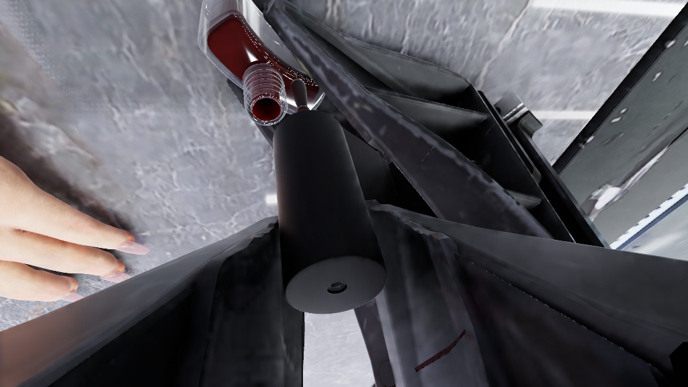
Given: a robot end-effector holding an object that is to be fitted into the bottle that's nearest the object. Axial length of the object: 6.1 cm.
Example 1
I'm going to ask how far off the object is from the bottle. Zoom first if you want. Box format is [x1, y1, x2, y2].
[230, 0, 430, 200]
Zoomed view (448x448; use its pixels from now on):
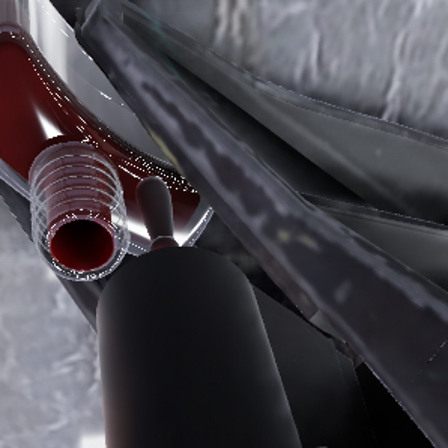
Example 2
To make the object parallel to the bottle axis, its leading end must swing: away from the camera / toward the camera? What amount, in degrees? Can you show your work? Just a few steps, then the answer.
If it were straight, the object would be seen about 34° from end-on
It's seen about 28° from end-on
Its rear end leans 34 - 28 = 6° toward the camera, so its leading end points away from the camera
Final answer: toward, 6°
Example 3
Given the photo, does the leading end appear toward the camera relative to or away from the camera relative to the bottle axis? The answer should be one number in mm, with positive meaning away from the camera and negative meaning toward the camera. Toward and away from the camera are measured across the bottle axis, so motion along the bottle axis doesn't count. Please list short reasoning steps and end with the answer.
Leading end at [151, 189], bottle at [82, 246]
Gap along the axis ≈ 0.8 mm
Pushed straight in, it lands at [151, 185]
Its miss has a component of 56.0 px toward the camera
Scale that way ≈ 7.1 px/mm
Offset = 56.0 / 7.1 = 7.9 mm
Final answer: -7.9
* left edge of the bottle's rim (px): [51, 248]
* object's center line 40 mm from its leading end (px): [195, 423]
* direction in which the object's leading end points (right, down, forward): [-0.18, -0.69, 0.70]
